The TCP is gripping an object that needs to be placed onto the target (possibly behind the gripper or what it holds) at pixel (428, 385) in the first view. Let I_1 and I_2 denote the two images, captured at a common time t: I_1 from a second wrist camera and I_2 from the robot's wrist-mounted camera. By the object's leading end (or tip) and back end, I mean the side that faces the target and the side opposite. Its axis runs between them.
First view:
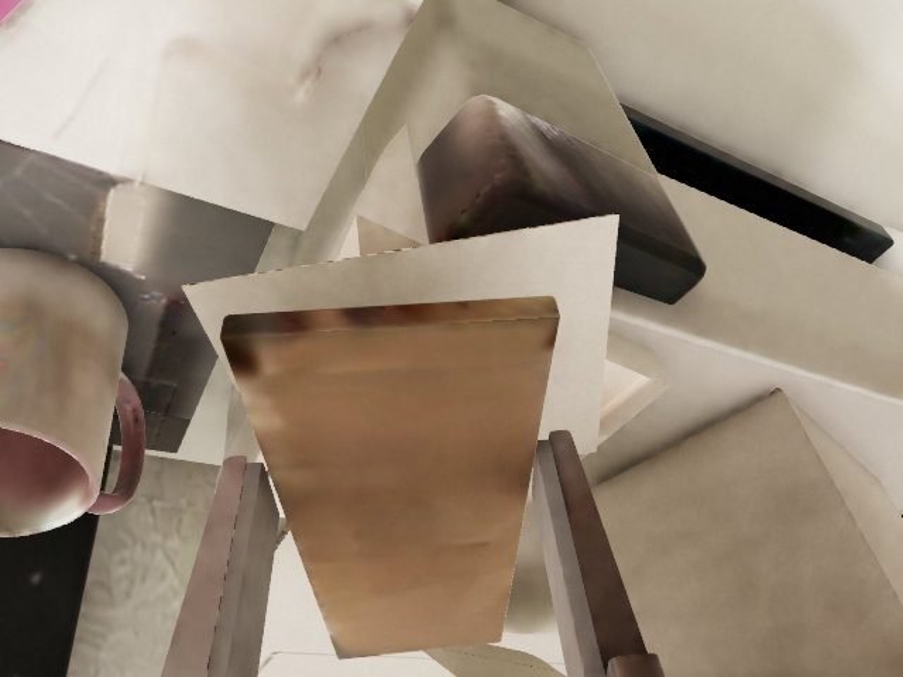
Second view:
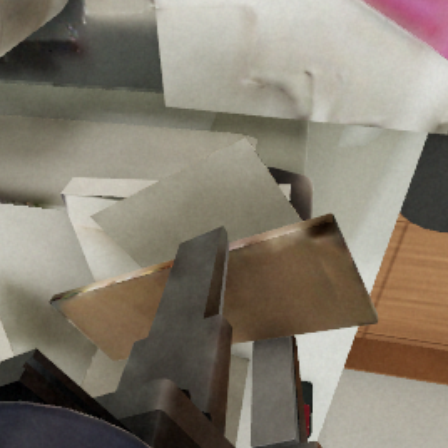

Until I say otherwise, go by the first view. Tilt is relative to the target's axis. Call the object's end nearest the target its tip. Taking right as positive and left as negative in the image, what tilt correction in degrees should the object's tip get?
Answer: -3°

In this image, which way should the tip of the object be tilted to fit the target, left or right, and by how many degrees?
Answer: Left, 3 degrees

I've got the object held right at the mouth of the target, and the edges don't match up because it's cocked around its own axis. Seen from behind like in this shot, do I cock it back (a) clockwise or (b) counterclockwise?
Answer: b

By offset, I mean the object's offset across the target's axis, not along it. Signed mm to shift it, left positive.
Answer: -8.3 mm

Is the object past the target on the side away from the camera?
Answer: No
